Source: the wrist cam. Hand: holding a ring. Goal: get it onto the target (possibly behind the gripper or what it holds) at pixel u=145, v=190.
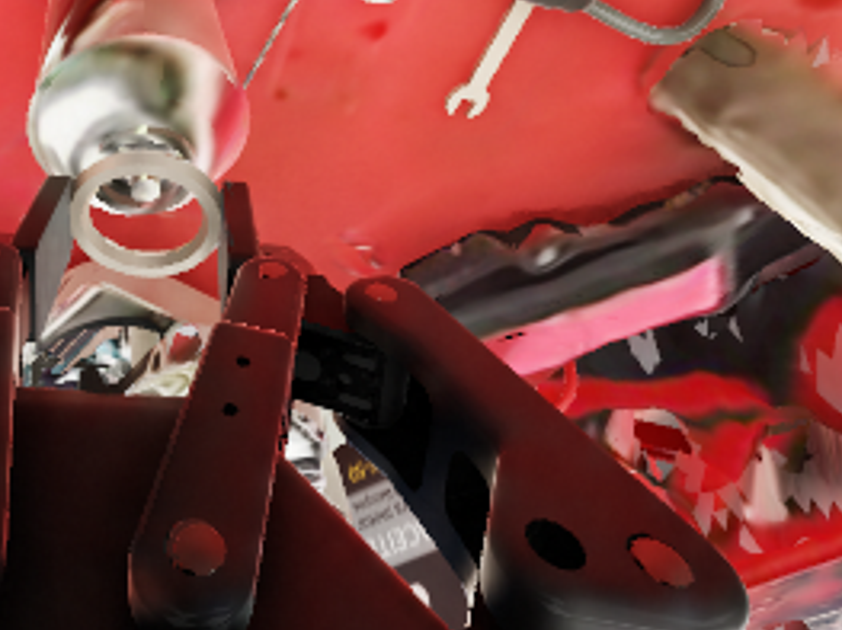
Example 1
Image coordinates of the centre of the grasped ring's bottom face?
(146, 208)

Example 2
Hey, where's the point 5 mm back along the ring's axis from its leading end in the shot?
(144, 222)

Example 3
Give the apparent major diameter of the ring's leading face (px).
156 px

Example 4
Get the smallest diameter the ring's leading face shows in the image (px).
115 px

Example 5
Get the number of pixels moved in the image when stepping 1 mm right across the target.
3.8

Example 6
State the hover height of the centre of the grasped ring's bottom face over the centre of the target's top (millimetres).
5.8 mm

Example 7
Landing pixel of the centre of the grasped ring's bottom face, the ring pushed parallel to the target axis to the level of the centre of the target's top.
(145, 192)

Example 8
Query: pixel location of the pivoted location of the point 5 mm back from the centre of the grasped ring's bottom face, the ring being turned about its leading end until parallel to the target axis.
(147, 222)

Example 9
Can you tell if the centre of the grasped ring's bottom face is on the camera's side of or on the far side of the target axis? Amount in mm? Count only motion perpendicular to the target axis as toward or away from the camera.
Far side, 0.4 mm

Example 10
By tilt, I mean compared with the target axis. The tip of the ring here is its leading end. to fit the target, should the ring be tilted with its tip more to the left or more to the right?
left
